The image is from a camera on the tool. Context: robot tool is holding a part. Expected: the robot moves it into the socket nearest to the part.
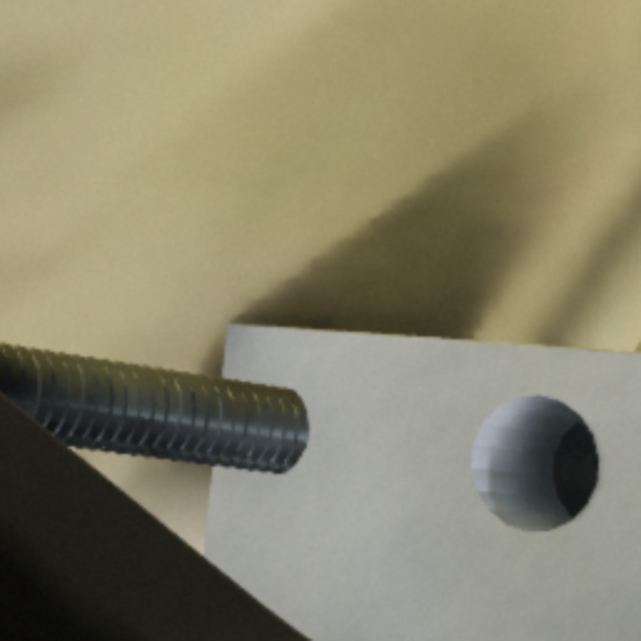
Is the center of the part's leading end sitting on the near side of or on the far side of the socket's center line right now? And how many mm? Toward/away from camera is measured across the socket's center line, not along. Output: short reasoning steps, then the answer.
Leading end at [287, 431], socket at [533, 463]
Gap along the axis ≈ 28.8 mm
Pushed straight in, it lands at [506, 458]
Its miss has a component of 27.9 px to the far side
Scale that way ≈ 13.52 px/mm
Offset = 27.9 / 13.52 = 2.1 mm
Answer: 2.1 mm to the far side
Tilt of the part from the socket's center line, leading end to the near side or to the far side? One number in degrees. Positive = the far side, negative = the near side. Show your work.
If it were straight, the part would be seen about 32° from end-on
It's seen about 51° from end-on
Its back end leans 51 - 32 = 19° to the far side, so its leading end points to the near side
Answer: -19
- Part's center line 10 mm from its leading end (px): [145, 411]
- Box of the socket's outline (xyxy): [472, 395, 598, 531]
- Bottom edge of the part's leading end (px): [281, 475]
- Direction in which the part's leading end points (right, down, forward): [0.83, 0.18, 0.53]
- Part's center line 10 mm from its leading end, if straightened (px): [187, 419]
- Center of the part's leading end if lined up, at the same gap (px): [317, 437]
